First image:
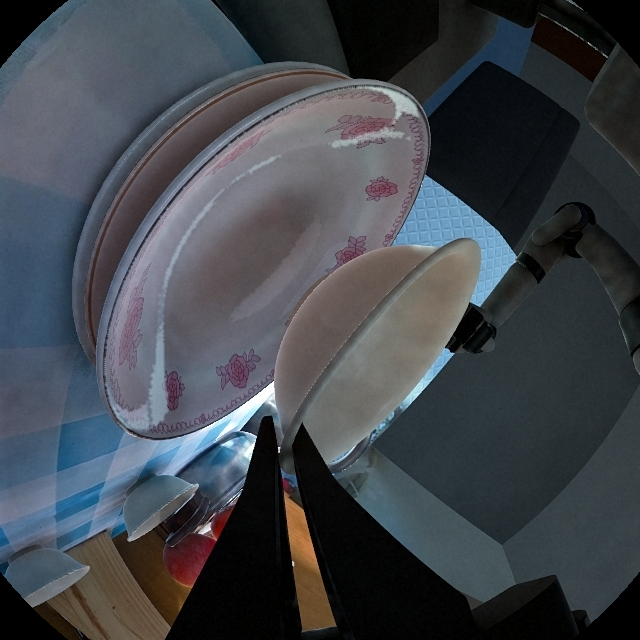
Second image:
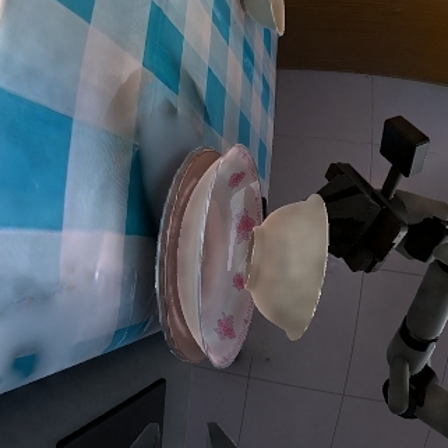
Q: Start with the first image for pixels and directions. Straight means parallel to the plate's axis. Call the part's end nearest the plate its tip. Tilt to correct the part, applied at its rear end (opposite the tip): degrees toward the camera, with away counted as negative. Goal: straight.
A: -19°

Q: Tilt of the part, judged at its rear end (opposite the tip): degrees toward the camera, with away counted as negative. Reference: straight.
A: 19°

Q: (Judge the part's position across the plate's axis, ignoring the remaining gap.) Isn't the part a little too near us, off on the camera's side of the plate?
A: No
